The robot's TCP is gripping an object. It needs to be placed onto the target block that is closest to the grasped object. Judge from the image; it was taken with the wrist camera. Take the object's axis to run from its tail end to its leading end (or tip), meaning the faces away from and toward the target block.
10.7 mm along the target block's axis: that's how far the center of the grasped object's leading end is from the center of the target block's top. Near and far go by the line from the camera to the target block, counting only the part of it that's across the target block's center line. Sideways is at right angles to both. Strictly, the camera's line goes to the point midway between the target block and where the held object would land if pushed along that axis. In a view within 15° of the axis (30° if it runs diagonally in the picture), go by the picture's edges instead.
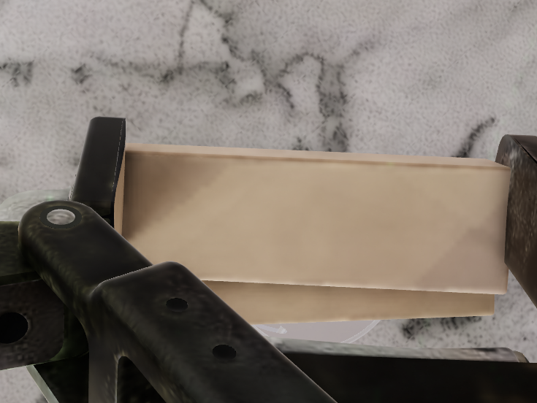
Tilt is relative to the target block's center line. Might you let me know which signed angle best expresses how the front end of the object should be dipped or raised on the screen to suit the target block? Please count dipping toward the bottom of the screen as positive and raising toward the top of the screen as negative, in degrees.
+7.8°
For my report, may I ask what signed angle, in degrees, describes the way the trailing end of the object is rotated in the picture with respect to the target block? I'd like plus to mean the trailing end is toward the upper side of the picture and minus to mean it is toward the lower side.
-7.8°
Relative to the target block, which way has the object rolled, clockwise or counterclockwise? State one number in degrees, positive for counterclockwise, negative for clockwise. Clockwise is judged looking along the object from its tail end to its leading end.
-1.7
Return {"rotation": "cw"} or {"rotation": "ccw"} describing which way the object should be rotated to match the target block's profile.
{"rotation": "ccw"}
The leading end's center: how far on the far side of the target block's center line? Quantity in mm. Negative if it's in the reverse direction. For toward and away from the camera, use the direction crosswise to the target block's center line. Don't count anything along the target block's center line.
-18.1
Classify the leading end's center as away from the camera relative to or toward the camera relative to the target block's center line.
Toward
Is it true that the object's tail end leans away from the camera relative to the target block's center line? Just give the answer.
No
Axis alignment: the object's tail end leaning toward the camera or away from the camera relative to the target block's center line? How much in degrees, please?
Toward, 7.5°
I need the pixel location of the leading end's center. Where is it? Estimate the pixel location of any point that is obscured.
[298, 208]
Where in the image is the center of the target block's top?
[340, 267]
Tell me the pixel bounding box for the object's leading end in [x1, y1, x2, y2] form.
[114, 141, 487, 275]
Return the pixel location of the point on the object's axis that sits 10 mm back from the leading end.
[307, 218]
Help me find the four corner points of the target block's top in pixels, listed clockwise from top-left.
[172, 214], [498, 210], [497, 318], [171, 328]
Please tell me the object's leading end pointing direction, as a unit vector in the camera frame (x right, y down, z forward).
[0.03, -0.08, 1.00]
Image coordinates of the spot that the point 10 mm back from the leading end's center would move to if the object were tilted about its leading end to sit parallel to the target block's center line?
[316, 214]
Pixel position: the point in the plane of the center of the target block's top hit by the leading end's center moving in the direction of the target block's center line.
[281, 202]
